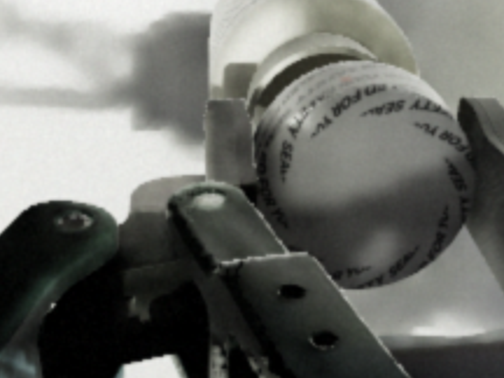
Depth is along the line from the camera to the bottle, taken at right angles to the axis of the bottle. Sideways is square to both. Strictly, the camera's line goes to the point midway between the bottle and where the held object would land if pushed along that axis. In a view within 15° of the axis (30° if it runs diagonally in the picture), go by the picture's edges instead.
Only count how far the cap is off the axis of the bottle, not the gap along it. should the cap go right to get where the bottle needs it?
no
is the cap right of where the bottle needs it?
yes
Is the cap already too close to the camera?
No
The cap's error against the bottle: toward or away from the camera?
Away
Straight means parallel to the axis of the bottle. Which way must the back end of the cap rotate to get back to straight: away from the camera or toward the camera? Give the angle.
Toward the camera, 4°
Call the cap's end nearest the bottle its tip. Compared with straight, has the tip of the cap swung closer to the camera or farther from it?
closer
